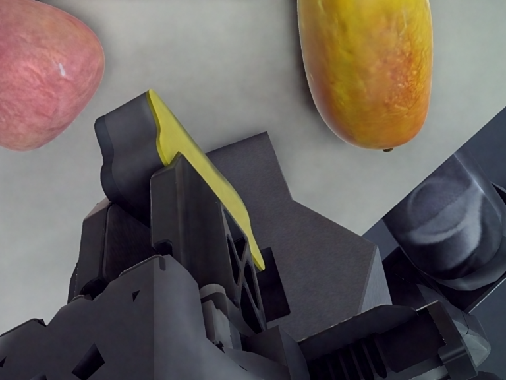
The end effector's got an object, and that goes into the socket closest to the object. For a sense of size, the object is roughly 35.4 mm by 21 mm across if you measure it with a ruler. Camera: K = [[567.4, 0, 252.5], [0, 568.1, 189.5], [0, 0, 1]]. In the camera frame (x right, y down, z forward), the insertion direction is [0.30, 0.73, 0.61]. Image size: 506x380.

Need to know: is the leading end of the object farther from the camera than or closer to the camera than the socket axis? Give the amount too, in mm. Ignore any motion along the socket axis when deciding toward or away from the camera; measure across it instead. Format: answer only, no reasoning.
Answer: farther, 4.7 mm

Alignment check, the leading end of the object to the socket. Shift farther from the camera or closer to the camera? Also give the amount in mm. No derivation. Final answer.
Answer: closer, 4.7 mm

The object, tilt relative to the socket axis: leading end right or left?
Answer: right

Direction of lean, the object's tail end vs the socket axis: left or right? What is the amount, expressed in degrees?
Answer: left, 10.9°

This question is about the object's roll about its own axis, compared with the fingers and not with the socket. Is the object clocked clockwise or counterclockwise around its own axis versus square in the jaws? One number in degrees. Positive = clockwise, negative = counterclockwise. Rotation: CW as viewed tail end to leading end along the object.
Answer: -0.9

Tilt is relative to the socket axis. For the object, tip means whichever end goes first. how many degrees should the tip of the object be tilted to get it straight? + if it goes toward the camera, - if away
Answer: +10.7°

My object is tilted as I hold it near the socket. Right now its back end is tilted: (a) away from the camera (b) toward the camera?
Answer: b

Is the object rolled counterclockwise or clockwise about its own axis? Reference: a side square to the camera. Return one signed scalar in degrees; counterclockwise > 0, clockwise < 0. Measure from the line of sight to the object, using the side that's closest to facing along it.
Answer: -21.4

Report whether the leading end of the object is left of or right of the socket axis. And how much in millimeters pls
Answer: left, 0.6 mm

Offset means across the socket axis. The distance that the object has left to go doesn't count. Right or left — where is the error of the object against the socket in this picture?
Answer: Left

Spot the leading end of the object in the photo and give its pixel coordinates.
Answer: (232, 248)

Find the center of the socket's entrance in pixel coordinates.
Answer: (252, 287)

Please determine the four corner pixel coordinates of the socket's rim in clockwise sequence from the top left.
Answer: (220, 263), (271, 245), (291, 314), (232, 334)

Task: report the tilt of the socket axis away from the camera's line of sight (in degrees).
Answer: 43.7°

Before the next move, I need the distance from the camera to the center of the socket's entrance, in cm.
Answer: 22.0 cm

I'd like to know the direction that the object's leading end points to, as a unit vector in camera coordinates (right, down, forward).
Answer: [0.40, 0.53, 0.75]

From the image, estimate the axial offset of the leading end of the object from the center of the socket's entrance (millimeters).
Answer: 18.1 mm

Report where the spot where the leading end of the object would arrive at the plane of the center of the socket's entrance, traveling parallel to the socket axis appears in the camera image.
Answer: (247, 280)

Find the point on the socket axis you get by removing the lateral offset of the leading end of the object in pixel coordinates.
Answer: (237, 255)

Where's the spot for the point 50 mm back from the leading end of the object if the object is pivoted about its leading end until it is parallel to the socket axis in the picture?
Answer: (181, 142)

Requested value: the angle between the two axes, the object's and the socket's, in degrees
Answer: 15.2°
